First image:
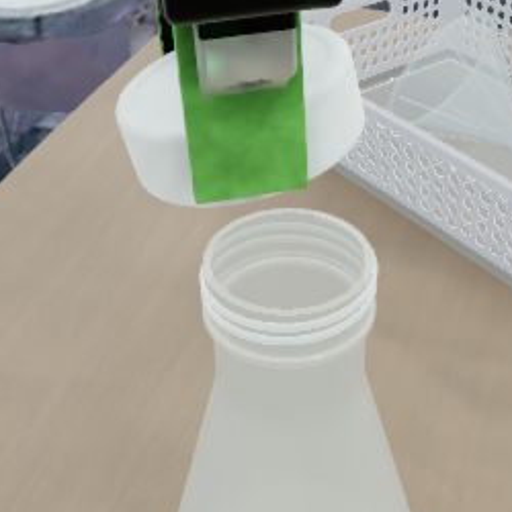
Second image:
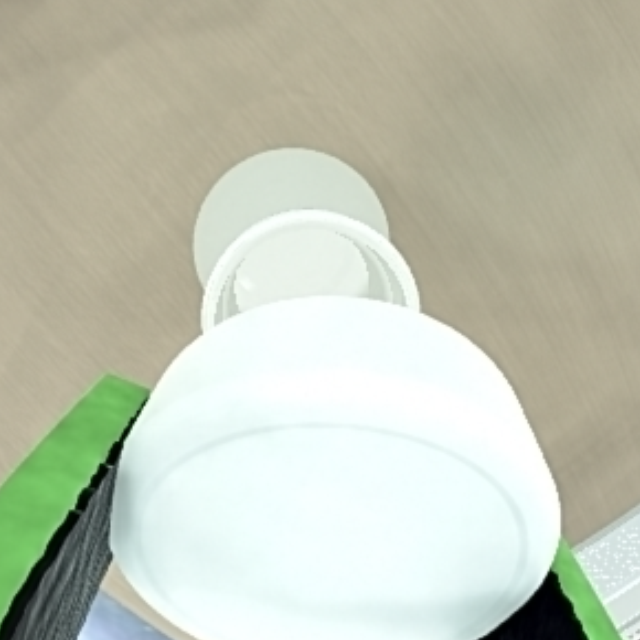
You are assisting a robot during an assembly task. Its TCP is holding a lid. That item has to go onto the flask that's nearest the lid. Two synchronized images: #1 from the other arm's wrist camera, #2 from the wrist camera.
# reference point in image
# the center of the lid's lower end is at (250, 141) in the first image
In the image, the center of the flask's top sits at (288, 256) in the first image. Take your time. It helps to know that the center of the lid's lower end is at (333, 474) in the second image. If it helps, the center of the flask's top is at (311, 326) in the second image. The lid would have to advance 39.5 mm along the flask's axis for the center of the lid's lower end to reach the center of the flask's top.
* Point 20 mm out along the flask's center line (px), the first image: (287, 194)
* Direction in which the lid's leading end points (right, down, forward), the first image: [0.22, 0.76, 0.61]
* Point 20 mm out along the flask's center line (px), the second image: (320, 358)
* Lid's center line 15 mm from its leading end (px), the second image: (329, 558)
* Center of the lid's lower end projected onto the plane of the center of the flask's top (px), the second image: (313, 373)
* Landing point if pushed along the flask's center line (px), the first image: (256, 271)
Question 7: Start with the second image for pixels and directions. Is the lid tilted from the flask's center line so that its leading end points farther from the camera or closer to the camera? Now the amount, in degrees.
Closer, 8 degrees
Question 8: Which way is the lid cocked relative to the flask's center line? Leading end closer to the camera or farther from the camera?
Closer
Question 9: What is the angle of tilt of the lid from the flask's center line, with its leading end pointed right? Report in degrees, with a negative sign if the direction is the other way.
+10
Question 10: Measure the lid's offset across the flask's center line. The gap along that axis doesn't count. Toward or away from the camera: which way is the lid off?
Away from the camera
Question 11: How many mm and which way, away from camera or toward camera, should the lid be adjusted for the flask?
10 mm toward the camera.
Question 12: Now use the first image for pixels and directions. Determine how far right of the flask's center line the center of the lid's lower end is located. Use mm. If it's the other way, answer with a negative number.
-9
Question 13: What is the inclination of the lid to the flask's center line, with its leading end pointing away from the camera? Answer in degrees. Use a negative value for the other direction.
-2
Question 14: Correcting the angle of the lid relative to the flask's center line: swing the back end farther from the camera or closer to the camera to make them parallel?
Closer
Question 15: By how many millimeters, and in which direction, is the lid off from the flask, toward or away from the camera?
6 mm toward the camera
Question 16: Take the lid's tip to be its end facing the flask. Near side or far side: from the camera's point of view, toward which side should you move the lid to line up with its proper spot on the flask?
Far side
